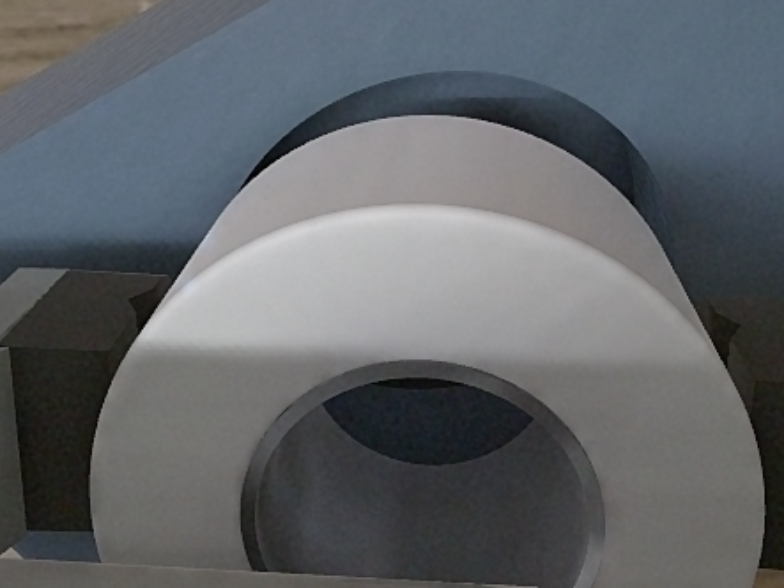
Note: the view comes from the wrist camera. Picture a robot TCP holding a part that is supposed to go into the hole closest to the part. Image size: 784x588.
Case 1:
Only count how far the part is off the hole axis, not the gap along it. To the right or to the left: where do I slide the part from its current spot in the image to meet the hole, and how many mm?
To the right, 3.4 mm

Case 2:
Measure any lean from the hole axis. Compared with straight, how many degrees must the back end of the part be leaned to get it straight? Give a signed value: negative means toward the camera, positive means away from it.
+9°

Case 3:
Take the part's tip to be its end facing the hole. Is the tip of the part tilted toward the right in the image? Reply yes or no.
yes
